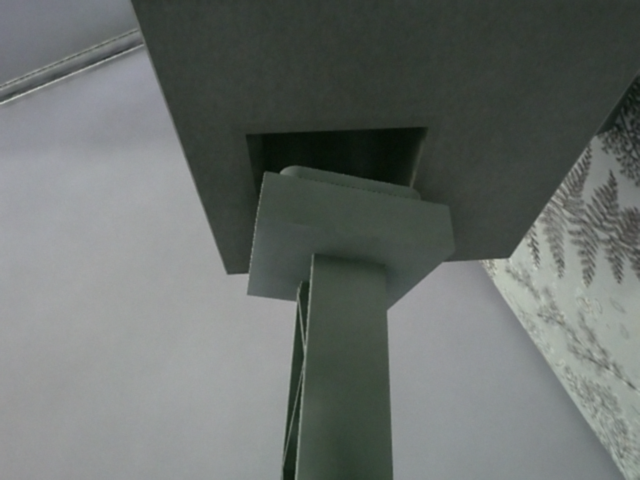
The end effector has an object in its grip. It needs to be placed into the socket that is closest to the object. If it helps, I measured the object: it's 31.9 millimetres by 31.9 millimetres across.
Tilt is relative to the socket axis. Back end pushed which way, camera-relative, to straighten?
Toward the camera.
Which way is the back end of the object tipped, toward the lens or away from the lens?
Away from the lens
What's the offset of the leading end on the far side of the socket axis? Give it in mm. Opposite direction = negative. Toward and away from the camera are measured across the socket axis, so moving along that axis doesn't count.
0
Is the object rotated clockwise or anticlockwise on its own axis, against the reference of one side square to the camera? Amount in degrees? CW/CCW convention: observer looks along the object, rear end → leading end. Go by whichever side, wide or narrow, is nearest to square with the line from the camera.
14 degrees clockwise
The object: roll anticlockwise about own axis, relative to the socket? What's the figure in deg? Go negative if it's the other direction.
-12
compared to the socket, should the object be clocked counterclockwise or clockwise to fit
counterclockwise
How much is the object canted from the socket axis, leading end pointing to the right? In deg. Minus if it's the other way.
+8
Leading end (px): (337, 216)
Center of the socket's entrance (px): (335, 196)
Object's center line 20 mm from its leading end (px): (333, 307)
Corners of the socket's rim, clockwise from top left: (245, 134), (428, 126), (398, 240), (266, 247)
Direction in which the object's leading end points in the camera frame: [0.06, -0.86, 0.51]
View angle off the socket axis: 45 degrees
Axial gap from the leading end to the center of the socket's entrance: 6 mm
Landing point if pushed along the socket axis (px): (334, 196)
